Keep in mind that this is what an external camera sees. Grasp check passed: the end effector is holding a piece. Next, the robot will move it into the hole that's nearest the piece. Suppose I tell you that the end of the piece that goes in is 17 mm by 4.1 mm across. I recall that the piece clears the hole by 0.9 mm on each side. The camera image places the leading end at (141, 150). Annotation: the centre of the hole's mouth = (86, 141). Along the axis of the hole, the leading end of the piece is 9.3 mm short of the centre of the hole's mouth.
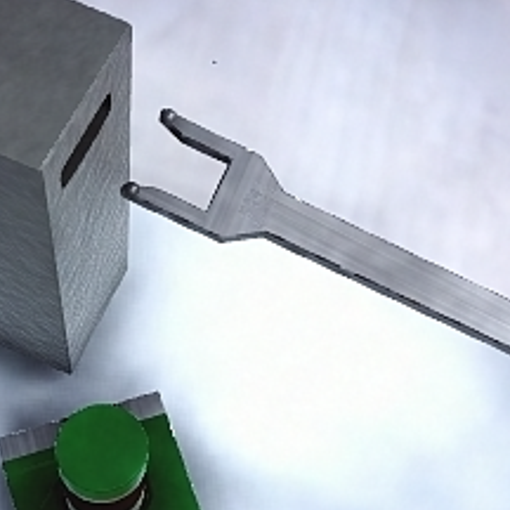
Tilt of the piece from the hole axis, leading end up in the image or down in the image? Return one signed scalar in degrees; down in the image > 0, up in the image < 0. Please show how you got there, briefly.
Leading end at (141, 150)
50 mm back along its center line: (415, 280)
If it were straight, that would be at (425, 268)
The difference has a component of 14.8 px down in the image
At about 6.2 px/mm, that's 14.8 / 6.2 = 2.4 mm
Its tail end leans asin(2.4 / 50) = 3° that way, so its leading end points up in the image
So: -3

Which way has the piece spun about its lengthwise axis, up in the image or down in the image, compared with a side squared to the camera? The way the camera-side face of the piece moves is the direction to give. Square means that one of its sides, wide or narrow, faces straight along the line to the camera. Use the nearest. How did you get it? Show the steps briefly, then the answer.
Across its leading end, its midline runs from (119, 193) to (163, 108)
Square to the camera, that would run from (120, 198) to (162, 101)
So it's rolled about 25° up in the image
So: Up

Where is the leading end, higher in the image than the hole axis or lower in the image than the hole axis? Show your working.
Leading end at (141, 150), hole at (86, 141)
Gap along the axis ≈ 9.3 mm
Pushed straight in, it lands at (89, 128)
Its miss has a component of 12.8 px up in the image
Scale that way ≈ 6.21 px/mm
Offset = 12.8 / 6.21 = 2.1 mm
So: Higher

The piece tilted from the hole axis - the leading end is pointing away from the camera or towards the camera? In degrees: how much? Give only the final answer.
Towards, 5°

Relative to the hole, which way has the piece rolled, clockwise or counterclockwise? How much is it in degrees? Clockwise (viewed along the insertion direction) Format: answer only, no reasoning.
Counterclockwise, 9°

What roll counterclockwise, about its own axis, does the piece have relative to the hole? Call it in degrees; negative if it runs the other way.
+9
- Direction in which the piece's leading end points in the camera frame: [-0.91, -0.42, -0.06]
